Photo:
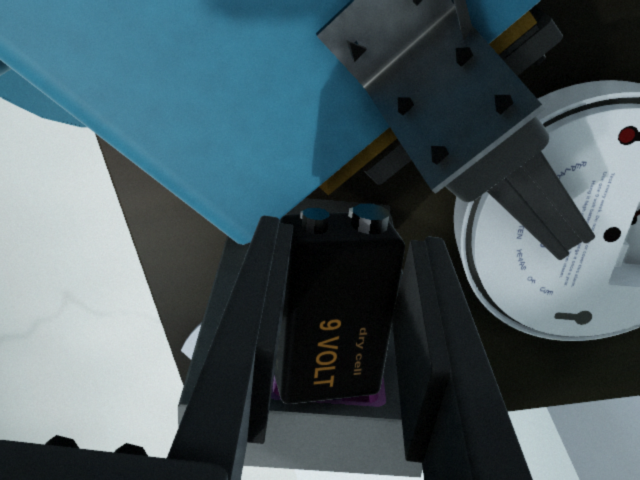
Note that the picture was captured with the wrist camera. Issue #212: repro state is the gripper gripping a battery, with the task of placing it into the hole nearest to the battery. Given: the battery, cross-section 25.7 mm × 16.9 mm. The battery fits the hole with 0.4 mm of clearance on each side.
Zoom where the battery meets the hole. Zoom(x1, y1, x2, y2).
zoom(160, 160, 480, 480)
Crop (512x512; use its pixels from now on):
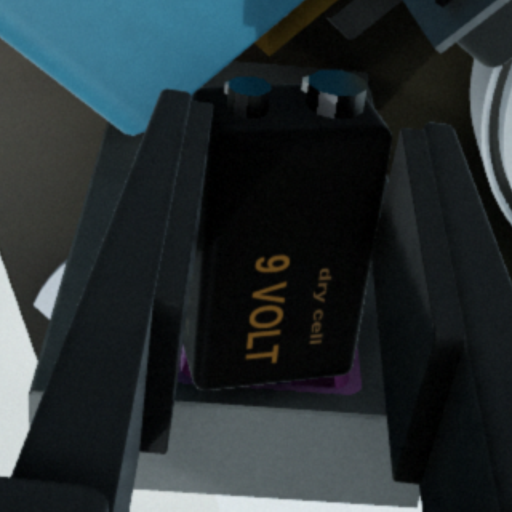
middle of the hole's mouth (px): x=264, y=344
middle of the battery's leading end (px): x=262, y=351
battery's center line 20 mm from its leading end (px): x=274, y=250
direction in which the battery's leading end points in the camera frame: [-0.09, 0.87, 0.48]
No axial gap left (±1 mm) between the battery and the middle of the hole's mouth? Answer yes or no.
yes
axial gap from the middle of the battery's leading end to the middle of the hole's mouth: 0.6 mm
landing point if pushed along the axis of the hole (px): x=262, y=354
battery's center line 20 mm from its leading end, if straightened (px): x=274, y=250
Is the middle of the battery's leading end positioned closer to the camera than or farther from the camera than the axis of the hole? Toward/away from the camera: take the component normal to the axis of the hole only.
closer
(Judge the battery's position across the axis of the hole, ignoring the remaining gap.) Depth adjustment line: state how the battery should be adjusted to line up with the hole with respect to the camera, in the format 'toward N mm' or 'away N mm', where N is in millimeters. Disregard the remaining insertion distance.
away 2.5 mm
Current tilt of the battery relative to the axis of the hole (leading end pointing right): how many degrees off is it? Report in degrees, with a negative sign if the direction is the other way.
0
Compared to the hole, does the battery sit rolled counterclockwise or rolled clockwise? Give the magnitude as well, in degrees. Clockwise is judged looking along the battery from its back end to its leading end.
15 degrees counterclockwise
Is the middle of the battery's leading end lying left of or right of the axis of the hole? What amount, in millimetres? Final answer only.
0.2 mm left
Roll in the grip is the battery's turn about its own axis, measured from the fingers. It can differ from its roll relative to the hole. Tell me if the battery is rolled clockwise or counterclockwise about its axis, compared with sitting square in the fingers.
counterclockwise
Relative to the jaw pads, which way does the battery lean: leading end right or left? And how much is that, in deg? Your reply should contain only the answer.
2 degrees right
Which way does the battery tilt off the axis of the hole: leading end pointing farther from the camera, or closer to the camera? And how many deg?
0 degrees
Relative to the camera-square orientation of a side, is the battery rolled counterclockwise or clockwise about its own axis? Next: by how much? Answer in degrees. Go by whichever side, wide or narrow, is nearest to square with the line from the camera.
19 degrees counterclockwise
